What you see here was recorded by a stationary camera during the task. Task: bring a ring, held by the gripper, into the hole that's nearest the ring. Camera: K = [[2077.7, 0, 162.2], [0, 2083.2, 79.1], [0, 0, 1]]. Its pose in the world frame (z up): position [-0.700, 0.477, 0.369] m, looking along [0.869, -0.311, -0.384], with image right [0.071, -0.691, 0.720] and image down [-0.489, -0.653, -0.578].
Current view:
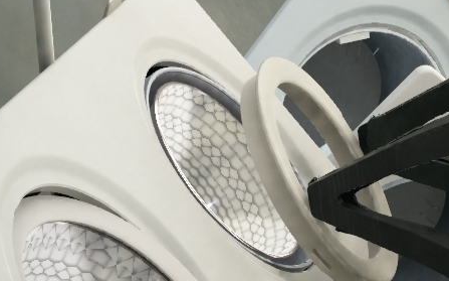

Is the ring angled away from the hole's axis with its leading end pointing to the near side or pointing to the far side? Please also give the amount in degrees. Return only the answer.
near side, 1.4°
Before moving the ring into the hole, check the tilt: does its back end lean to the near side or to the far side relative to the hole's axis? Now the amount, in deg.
far side, 1.4°
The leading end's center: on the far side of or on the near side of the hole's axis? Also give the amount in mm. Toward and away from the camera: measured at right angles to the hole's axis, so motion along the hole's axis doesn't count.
far side, 4.9 mm
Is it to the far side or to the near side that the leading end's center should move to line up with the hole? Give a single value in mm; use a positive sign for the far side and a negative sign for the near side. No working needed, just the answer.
-4.9
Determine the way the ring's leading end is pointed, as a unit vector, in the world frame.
[0.04, 0.14, -0.99]
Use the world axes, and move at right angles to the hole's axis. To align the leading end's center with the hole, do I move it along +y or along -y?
+y
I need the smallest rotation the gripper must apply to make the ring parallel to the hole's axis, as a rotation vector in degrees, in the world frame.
[-8, 2, 0]
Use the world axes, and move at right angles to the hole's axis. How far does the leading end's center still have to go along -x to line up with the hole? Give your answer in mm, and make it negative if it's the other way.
-3.5
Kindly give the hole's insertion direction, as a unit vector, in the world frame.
[0.00, 0.00, -1.00]
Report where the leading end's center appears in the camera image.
[306, 181]
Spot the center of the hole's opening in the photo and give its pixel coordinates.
[239, 159]
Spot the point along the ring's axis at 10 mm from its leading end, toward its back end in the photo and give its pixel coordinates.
[330, 168]
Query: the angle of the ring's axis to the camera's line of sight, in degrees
70.6°
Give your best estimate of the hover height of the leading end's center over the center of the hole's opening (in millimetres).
12.7 mm
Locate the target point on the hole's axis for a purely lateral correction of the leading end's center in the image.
[266, 138]
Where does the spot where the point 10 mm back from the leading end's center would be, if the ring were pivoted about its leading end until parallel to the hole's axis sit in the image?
[328, 164]
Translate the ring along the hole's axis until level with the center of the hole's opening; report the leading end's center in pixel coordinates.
[278, 202]
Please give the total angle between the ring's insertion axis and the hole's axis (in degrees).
8.5°
